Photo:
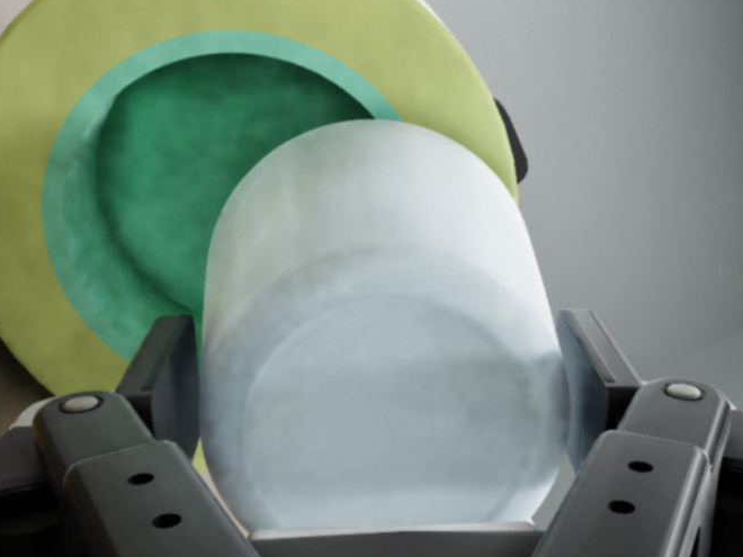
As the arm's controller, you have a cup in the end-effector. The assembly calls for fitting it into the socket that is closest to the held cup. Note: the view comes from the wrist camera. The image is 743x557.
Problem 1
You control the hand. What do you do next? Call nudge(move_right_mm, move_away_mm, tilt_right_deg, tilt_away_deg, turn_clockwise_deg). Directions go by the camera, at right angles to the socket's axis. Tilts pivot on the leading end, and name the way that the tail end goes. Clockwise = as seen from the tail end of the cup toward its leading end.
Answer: nudge(-30.4, -9.8, 1, 7, 0)
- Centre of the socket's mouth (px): (242, 230)
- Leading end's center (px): (371, 284)
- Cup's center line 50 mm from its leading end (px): (380, 360)
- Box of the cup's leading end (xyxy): [206, 119, 532, 432]
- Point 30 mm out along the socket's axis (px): (230, 280)
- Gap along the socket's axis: 4.7 mm
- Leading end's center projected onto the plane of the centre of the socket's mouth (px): (371, 276)
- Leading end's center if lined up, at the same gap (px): (240, 237)
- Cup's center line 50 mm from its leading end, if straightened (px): (383, 389)
